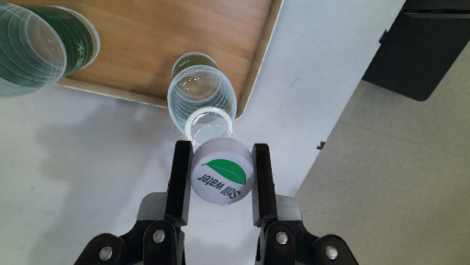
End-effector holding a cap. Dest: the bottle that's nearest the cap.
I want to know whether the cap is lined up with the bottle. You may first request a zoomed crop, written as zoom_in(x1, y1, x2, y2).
zoom_in(170, 90, 270, 190)
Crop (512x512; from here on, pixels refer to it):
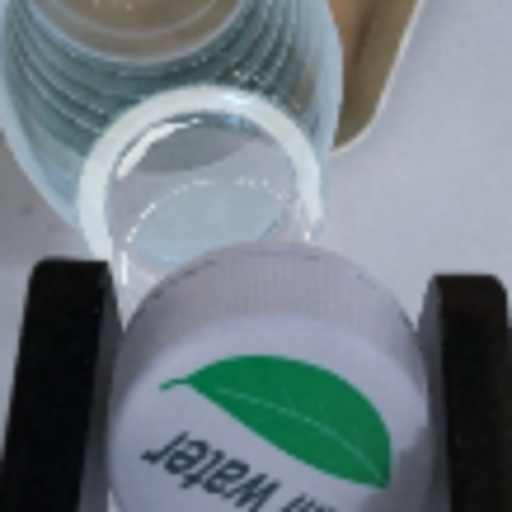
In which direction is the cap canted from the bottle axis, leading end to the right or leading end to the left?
right
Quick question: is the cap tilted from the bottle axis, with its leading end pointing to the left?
no
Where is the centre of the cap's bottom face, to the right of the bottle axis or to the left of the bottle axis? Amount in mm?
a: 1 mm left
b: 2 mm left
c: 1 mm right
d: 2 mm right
d
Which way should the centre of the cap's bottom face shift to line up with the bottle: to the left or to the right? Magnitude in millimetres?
2 mm left
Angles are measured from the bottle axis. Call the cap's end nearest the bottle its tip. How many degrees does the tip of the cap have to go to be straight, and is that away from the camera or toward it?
6°, toward the camera
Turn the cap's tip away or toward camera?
toward
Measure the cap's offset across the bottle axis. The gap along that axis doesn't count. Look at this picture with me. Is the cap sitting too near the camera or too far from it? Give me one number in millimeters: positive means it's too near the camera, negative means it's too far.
-2 mm
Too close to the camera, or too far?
Too far.
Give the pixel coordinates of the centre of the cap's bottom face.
(270, 378)
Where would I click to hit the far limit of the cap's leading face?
(299, 500)
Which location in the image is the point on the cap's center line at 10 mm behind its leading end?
(270, 432)
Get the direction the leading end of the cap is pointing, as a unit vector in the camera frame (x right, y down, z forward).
[-0.06, -0.40, 0.91]
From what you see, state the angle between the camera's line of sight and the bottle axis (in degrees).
31
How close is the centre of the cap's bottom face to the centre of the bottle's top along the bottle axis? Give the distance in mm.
23 mm
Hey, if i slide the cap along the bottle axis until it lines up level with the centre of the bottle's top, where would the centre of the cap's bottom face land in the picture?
(239, 270)
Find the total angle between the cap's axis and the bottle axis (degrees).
10
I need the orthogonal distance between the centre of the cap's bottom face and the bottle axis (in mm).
3
